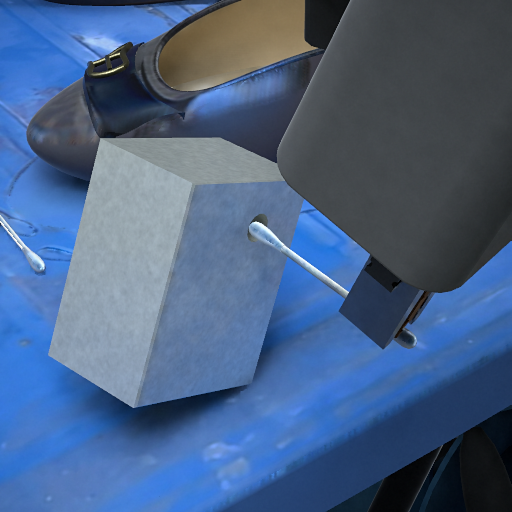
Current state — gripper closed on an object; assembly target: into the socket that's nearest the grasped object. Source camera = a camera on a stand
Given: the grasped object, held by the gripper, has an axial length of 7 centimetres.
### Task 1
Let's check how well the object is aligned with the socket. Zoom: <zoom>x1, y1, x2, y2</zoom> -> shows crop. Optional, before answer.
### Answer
<zoom>180, 160, 350, 330</zoom>
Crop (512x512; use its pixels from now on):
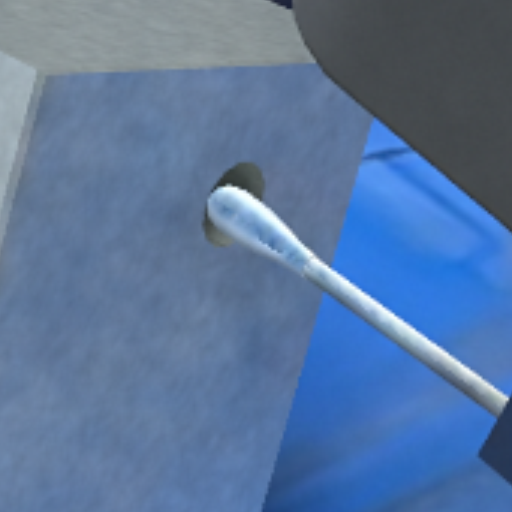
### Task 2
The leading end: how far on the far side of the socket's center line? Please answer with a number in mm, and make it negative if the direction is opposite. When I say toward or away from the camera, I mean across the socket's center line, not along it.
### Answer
-9.2
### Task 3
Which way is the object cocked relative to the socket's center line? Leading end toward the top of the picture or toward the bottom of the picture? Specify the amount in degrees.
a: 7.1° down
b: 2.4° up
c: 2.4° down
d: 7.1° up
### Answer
d
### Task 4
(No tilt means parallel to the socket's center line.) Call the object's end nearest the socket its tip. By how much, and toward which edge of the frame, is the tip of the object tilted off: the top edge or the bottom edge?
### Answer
7.1° toward the top edge
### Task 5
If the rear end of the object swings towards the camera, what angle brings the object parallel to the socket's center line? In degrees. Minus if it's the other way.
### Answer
-8.4
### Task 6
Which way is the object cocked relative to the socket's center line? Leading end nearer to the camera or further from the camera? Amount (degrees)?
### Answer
8.4° further
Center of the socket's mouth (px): (233, 204)
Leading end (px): (215, 198)
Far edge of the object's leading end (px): (227, 204)
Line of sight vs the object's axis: 47.4°
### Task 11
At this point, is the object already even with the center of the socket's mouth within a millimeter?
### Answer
No
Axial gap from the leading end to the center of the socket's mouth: 4.1 mm
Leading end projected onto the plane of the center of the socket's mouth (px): (184, 183)
